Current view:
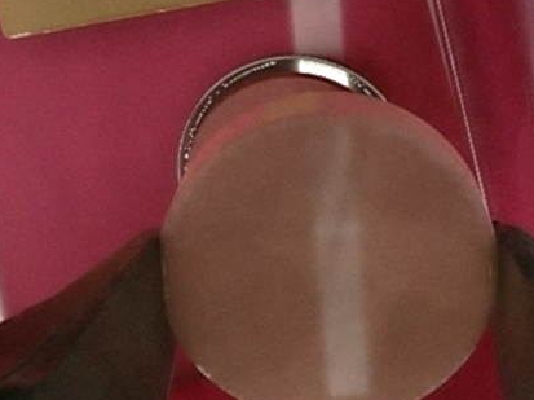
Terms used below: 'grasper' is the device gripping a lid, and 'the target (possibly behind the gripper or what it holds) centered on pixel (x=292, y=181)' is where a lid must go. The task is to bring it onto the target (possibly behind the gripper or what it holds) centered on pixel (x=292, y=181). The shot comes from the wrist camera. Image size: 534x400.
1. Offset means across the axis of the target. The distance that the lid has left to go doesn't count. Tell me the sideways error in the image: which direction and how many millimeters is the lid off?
Right, 8 mm
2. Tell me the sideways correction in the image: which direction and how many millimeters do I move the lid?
Left, 8 mm
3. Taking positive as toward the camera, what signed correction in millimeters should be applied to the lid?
-5 mm
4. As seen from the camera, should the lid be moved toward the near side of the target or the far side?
far
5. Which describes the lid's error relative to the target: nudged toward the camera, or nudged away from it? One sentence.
It's nudged toward the camera.
